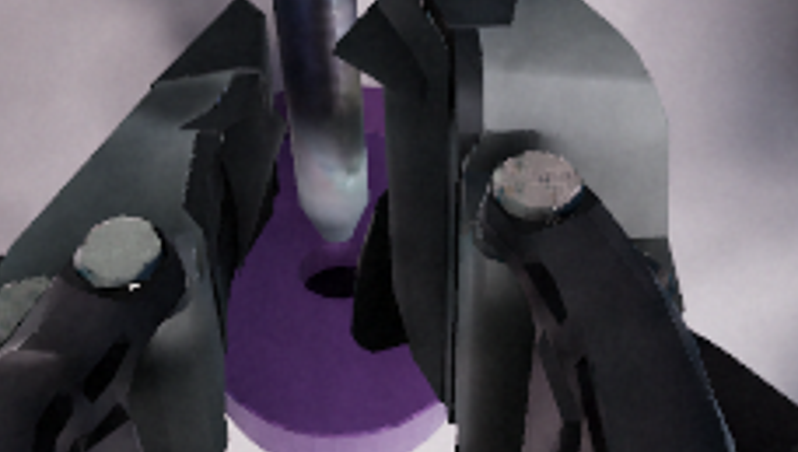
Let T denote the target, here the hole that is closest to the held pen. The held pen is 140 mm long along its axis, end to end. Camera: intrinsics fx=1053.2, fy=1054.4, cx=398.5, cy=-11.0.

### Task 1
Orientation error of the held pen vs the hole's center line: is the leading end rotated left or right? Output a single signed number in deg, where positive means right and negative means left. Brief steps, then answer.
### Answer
Leading end at [337, 235]
50 mm back along its center line: [315, 15]
If it were straight, that would be at [335, 89]
The difference has a component of 20.0 px left
At about 7.9 px/mm, that's 20.0 / 7.9 = 2.5 mm
Its back end leans asin(2.5 / 50) = 3° that way, so its leading end points right
Final answer: 3

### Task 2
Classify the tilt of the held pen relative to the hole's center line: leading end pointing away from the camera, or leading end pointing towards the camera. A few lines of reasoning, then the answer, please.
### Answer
If it were straight, the held pen would be seen about 21° from end-on
It's seen about 34° from end-on
Its back end leans 34 - 21 = 13° away from the camera, so its leading end points towards the camera
Final answer: Towards

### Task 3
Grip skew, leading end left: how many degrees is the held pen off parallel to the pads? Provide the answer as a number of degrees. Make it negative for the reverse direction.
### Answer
0

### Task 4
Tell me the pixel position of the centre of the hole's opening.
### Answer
[341, 269]

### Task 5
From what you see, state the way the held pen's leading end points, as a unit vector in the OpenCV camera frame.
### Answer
[0.02, 0.73, 0.68]

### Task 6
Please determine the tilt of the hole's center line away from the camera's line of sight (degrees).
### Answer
19°

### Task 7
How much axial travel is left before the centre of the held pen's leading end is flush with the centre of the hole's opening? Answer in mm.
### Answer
14.8 mm

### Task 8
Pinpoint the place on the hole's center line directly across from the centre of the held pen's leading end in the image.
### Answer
[340, 239]

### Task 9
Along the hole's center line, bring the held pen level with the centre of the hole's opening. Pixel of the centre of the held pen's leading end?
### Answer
[338, 266]
